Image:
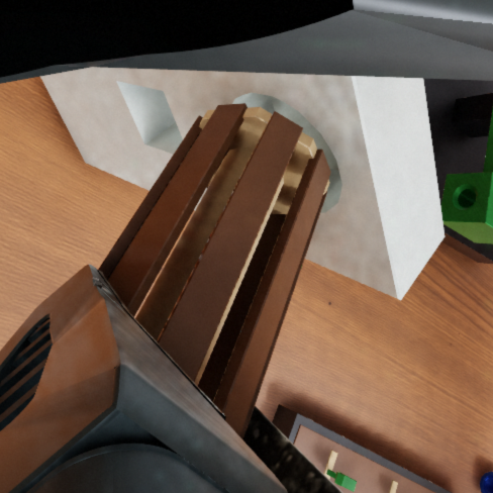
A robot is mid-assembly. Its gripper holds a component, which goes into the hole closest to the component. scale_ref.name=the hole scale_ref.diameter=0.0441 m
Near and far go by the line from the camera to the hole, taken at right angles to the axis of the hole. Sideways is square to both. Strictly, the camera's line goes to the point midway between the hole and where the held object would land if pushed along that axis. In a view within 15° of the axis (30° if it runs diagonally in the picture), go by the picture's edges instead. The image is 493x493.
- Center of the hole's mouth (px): (280, 155)
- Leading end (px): (258, 160)
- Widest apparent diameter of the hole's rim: 145 px
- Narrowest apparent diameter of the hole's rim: 79 px
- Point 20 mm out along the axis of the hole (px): (237, 194)
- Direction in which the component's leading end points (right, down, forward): [0.34, -0.63, 0.70]
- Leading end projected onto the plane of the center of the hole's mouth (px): (278, 142)
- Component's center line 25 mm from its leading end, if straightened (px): (197, 214)
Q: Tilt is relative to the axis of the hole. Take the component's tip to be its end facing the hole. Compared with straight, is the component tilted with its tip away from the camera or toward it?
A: It's tilted with its tip away from the camera.
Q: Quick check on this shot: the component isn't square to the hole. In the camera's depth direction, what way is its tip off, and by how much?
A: Away from the camera, 10°
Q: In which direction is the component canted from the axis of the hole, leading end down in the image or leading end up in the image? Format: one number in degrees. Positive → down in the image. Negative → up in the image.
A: -17
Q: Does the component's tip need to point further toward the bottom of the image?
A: Yes
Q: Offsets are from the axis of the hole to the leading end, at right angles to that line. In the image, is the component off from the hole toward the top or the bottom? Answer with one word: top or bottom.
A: top
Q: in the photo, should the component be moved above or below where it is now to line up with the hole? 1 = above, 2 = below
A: 2
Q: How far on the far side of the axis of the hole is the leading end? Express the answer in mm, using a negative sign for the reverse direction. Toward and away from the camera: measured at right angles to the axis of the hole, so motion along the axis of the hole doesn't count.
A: -3.9
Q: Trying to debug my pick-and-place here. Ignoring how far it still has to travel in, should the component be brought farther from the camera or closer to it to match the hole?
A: Farther
